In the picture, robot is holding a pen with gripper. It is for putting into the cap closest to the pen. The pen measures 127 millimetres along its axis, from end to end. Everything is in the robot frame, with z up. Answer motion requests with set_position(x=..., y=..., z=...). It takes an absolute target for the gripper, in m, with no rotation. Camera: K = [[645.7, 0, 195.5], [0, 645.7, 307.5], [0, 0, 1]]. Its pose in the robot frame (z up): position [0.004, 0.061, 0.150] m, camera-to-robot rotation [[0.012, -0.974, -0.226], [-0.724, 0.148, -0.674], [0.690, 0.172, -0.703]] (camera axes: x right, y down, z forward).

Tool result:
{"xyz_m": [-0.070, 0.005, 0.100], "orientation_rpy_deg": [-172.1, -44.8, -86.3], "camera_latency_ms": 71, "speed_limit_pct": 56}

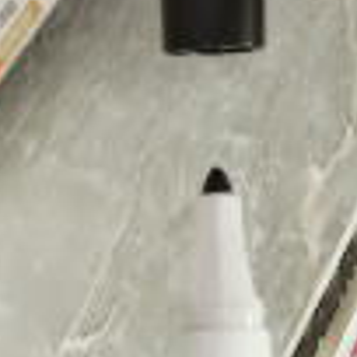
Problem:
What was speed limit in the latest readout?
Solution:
56%
